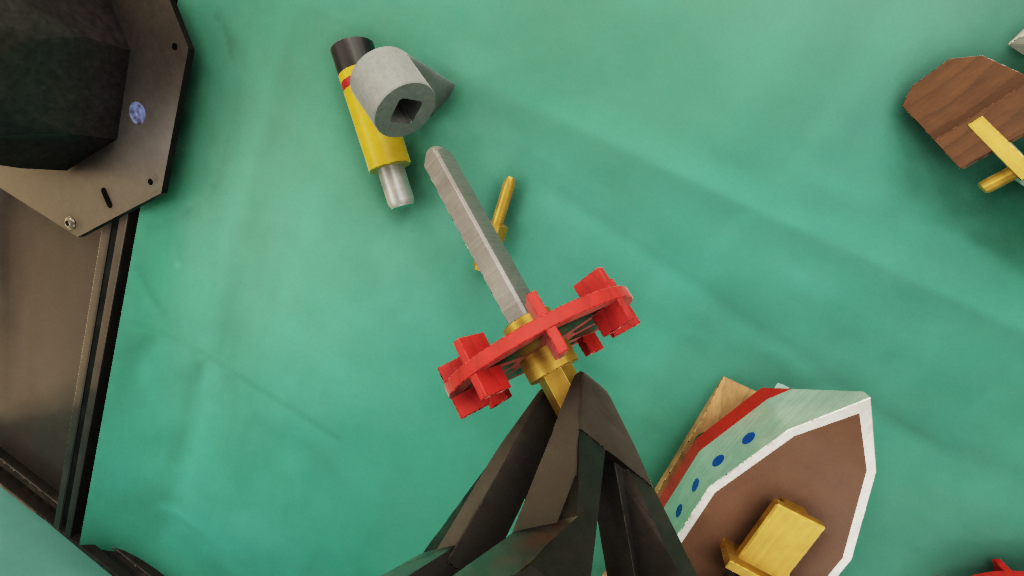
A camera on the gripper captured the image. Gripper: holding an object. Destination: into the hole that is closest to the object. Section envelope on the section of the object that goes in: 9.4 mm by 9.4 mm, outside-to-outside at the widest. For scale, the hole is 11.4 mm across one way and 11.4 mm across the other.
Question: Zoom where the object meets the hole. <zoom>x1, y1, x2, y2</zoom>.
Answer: <zoom>380, 60, 530, 210</zoom>
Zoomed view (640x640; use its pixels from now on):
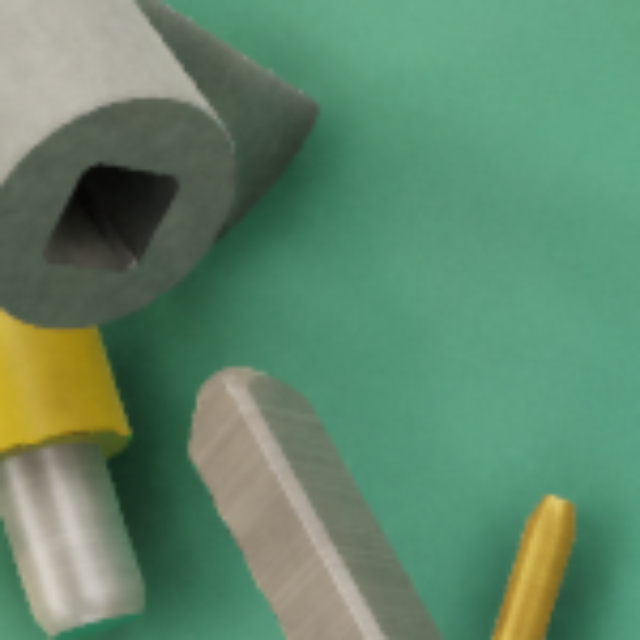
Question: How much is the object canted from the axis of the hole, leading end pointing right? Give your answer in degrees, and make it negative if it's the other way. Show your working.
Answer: Leading end at (228, 390)
20 mm back along its center line: (320, 559)
If it were straight, that would be at (342, 555)
The difference has a component of 20.3 px left
At about 11.22 px/mm, that's 20.3 / 11.22 = 1.8 mm
Its back end leans asin(1.8 / 20) = 5° that way, so its leading end points right
Answer: 5
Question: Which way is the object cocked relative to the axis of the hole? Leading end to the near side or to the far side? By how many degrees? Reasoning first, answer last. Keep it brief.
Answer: If it were straight, the object would be seen about 57° from end-on
It's seen about 53° from end-on
Its back end leans 57 - 53 = 4° to the near side, so its leading end points to the far side
Answer: 4 degrees to the far side
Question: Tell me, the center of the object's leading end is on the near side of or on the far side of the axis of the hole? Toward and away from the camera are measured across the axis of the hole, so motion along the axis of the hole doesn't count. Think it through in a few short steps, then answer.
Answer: Leading end at (228, 390), hole at (111, 219)
Gap along the axis ≈ 20.4 mm
Pushed straight in, it lands at (117, 231)
Its miss has a component of 12.8 px to the far side
Scale that way ≈ 7.26 px/mm
Offset = 12.8 / 7.26 = 1.8 mm
Answer: Far side
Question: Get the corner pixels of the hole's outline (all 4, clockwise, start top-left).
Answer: (87, 161), (185, 177), (132, 273), (36, 262)
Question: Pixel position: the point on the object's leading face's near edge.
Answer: (212, 367)
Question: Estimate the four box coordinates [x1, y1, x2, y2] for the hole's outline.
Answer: [36, 161, 185, 273]
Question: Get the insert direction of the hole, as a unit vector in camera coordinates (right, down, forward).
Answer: [-0.55, -0.80, 0.22]
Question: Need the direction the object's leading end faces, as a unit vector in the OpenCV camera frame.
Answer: [-0.46, -0.84, 0.29]
